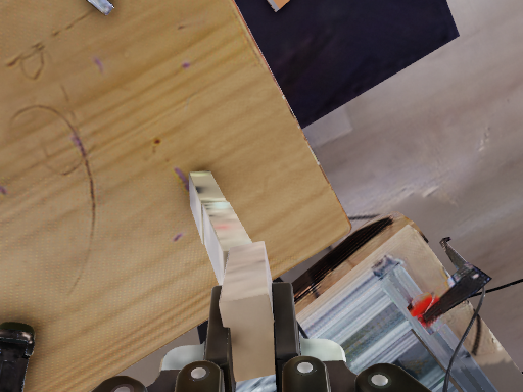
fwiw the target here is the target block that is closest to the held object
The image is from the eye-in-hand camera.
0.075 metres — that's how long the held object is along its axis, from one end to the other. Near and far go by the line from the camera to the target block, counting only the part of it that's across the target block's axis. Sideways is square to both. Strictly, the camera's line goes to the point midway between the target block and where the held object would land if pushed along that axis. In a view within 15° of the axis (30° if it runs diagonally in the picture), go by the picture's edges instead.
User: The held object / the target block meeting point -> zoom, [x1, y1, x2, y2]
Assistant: [130, 82, 440, 392]
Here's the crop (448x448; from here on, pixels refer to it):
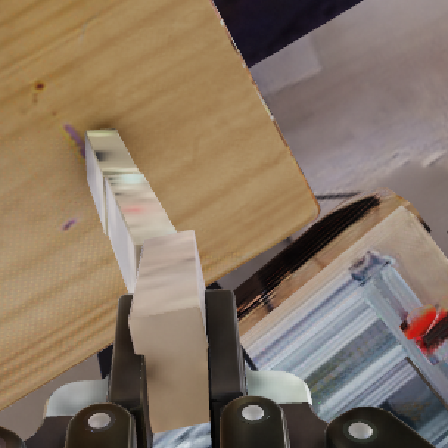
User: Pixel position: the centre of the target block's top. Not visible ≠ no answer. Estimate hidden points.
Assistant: [159, 279]
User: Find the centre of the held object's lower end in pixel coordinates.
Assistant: [176, 274]
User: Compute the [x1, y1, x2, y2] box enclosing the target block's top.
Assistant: [133, 239, 184, 319]
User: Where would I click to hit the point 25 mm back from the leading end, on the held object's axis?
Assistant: [177, 298]
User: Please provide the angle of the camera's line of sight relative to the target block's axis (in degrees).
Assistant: 26°
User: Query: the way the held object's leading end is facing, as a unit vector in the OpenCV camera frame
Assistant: [-0.02, -0.12, 0.99]
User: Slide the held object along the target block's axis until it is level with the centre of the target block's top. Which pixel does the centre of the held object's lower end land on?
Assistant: [170, 261]
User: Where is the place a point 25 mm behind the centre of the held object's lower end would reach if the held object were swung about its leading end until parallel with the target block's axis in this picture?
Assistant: [195, 312]
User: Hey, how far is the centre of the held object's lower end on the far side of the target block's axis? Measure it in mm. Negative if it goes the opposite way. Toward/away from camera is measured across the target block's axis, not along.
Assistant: -4
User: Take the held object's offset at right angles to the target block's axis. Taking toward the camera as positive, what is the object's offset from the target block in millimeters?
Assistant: 4 mm
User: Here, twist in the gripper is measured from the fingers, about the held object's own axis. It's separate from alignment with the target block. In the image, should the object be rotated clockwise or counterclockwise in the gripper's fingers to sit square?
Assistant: clockwise
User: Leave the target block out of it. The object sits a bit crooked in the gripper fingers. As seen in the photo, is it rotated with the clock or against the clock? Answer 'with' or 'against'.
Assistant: against
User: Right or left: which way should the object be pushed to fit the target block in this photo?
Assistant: It should be pushed to the left.
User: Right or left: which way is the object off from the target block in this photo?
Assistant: It's off to the right.
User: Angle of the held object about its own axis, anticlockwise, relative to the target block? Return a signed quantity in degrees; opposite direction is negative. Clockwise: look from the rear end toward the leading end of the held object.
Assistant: +9
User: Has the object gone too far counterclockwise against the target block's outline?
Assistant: Yes
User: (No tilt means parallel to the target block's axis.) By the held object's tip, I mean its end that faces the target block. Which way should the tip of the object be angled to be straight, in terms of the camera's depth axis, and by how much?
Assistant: Toward the camera, 13°
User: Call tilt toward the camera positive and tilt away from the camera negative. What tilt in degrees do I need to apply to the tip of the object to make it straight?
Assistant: +13°
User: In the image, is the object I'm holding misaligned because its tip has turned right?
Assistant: Yes
